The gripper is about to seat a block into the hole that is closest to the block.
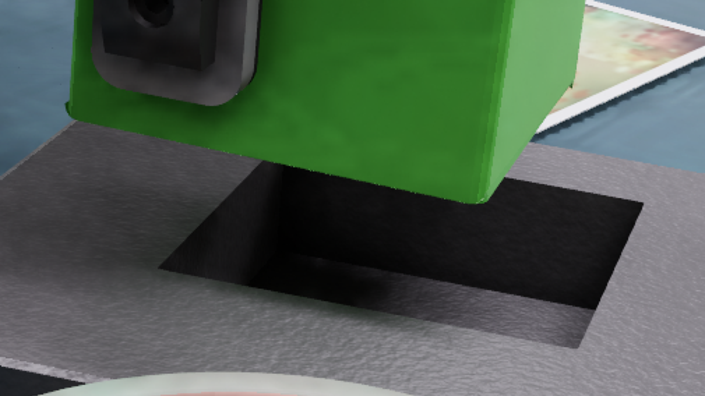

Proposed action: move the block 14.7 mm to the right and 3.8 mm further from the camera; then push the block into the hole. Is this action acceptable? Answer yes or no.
Yes. It's already straight, so go ahead.

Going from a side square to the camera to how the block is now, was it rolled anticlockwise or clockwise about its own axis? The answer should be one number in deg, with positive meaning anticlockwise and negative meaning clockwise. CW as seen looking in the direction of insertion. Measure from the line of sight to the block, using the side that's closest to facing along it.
-15
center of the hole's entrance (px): (417, 233)
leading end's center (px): (336, 102)
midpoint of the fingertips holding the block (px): (256, 18)
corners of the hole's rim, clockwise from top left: (285, 137), (644, 202), (577, 349), (156, 268)
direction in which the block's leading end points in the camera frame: [-0.14, 0.91, 0.39]
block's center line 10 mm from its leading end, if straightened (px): (341, 40)
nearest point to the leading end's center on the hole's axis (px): (431, 103)
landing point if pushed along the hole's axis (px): (325, 233)
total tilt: 1°
